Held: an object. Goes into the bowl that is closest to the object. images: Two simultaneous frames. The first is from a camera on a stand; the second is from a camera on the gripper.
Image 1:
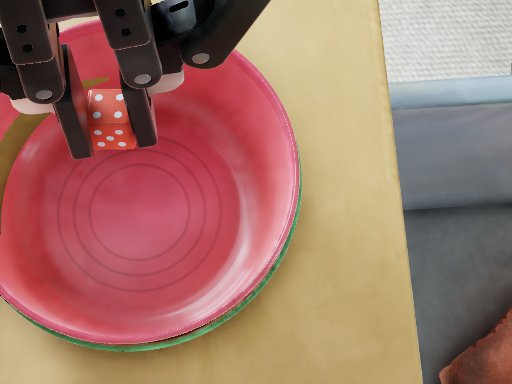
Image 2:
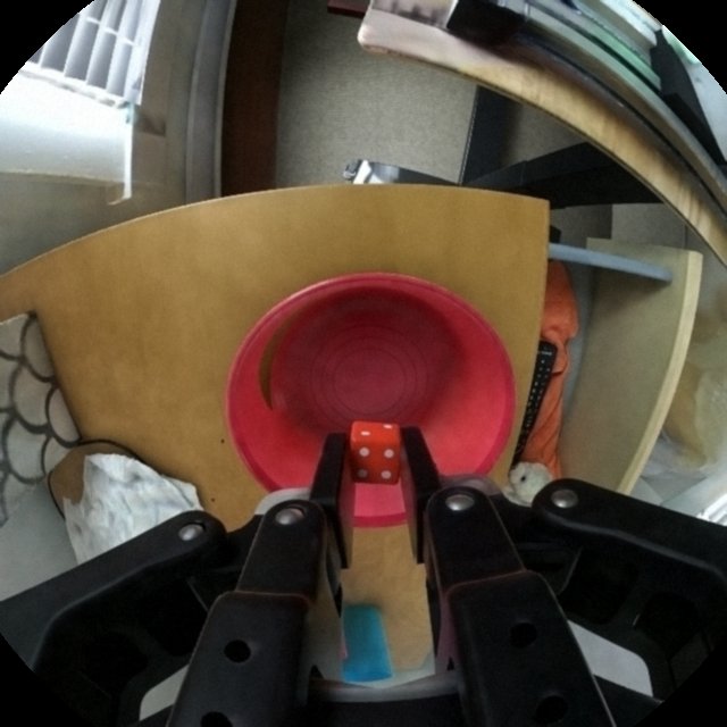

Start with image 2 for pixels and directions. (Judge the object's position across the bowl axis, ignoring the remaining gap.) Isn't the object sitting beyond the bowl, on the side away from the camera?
No

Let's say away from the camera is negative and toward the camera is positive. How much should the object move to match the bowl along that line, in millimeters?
-8 mm

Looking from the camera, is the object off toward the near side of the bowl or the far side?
Near side

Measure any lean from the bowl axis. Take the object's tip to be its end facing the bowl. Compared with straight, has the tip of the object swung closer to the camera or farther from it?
farther

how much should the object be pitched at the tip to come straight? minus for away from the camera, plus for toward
+13°

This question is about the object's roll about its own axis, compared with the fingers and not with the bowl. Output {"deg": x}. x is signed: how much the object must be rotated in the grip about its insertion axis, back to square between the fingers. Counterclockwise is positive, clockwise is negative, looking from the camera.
{"deg": 10}

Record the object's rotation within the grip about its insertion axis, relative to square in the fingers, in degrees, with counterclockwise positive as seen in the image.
-10°

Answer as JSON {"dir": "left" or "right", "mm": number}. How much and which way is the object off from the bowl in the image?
{"dir": "left", "mm": 1}
